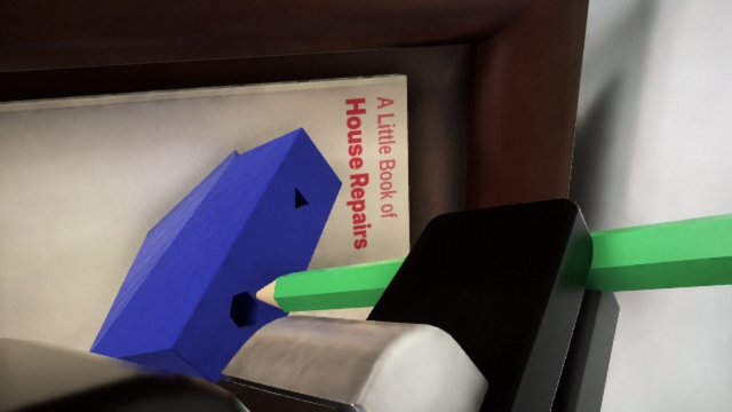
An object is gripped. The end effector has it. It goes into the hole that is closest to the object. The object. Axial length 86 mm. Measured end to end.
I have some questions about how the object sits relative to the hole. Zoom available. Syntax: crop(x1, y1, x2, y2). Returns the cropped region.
crop(160, 192, 380, 412)
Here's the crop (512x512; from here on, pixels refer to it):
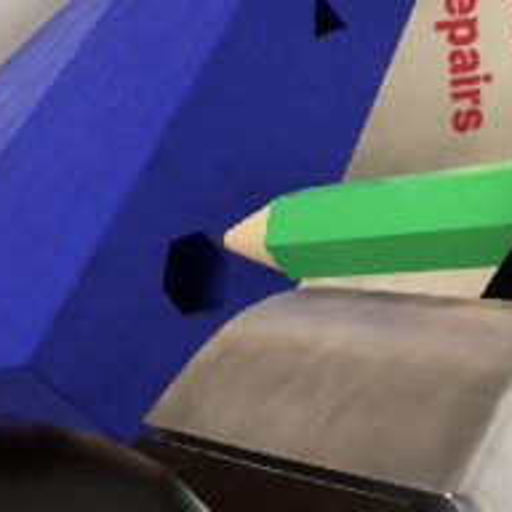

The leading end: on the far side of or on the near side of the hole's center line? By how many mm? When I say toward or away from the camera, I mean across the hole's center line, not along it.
Near side, 3.4 mm

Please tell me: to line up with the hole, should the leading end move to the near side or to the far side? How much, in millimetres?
Far side, 3.4 mm

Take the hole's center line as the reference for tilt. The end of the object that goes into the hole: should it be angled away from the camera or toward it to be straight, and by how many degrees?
Toward the camera, 8°

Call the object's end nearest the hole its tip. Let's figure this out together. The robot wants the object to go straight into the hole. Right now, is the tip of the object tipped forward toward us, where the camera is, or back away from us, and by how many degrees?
Back away from us, 8 degrees.

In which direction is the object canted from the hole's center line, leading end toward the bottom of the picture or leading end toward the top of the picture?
Up
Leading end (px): (214, 241)
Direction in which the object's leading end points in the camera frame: [-0.77, 0.18, 0.61]

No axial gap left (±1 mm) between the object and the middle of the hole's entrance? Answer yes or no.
No
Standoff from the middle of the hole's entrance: 6.3 mm
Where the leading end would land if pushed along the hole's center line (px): (165, 252)
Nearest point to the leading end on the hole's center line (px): (245, 265)
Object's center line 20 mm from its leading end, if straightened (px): (390, 200)
